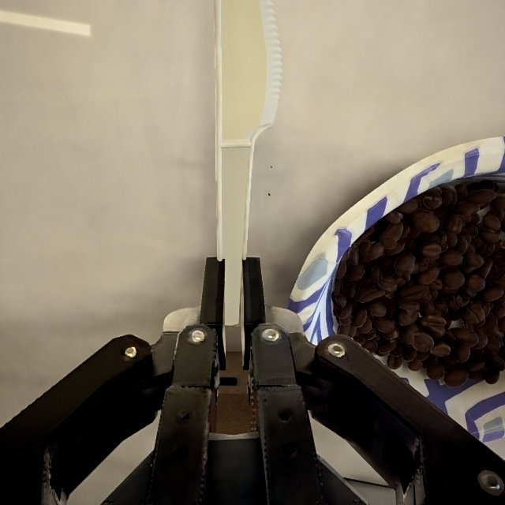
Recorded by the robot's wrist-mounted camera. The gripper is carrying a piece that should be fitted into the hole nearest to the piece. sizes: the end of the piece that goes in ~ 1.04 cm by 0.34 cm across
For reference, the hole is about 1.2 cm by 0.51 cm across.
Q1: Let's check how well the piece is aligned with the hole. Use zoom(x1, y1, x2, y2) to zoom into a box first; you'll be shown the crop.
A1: zoom(110, 230, 320, 440)
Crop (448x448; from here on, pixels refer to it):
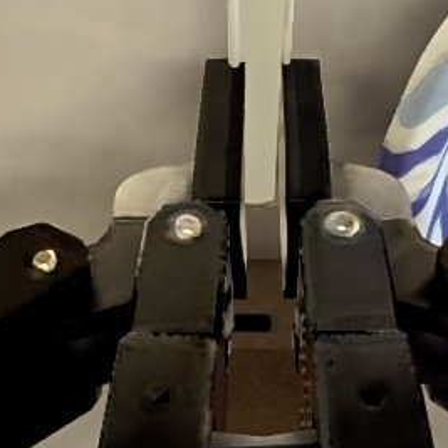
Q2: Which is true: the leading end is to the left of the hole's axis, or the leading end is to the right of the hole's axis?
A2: Right
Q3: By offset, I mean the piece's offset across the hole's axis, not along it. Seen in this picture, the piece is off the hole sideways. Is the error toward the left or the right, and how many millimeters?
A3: Toward the right, 2 mm
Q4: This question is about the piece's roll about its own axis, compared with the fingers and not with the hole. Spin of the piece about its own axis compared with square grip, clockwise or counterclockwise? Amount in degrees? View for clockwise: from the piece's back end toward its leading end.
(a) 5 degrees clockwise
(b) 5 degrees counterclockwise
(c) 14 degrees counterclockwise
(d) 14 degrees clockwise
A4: b
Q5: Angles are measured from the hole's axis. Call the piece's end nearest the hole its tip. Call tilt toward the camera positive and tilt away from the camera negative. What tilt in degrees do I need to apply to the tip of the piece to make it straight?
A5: +8°
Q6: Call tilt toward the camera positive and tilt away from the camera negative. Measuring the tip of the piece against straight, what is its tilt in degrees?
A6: -8°
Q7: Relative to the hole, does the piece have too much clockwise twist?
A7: No.
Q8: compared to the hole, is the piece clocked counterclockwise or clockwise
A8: counterclockwise
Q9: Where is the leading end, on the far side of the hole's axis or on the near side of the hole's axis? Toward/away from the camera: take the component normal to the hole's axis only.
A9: Near side
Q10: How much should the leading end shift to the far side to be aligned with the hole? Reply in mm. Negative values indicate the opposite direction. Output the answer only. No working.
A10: 4
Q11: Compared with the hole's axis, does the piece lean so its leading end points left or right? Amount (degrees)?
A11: 1 degree right
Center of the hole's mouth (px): (243,322)
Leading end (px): (256,206)
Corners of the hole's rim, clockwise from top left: (215,314), (271,314), (271,331), (215,331)
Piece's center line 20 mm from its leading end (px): (258,130)
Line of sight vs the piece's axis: 43 degrees
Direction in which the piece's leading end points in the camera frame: [-0.04, 0.79, 0.61]
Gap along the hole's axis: 35 mm
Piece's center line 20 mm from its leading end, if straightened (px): (260,120)
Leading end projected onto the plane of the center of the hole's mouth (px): (250,336)
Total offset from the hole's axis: 4 mm
